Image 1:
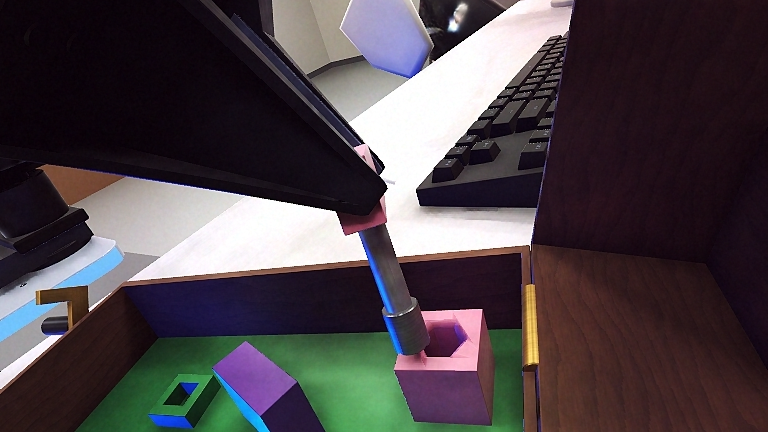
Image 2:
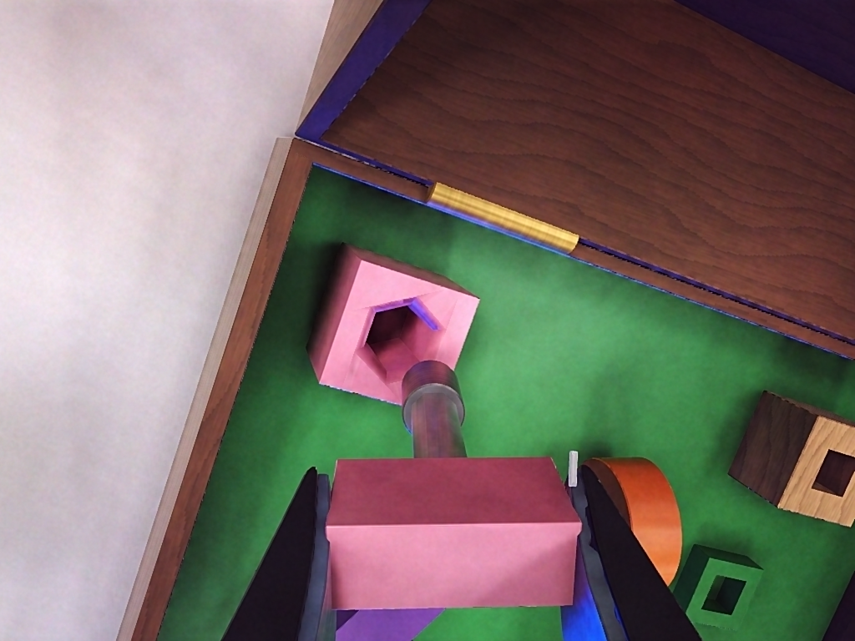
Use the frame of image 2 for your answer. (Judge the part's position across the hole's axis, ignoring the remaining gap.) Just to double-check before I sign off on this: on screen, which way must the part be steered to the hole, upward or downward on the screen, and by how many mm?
Upward, 8 mm

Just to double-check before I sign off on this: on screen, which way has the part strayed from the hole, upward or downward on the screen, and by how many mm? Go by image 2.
Downward, 8 mm

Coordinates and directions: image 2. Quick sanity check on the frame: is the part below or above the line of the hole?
Below

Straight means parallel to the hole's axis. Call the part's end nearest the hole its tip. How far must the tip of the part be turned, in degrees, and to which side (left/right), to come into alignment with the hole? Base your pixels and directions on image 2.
12 degrees, left

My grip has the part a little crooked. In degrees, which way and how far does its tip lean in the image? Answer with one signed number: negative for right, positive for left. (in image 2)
-12°

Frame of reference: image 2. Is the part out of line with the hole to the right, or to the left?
right
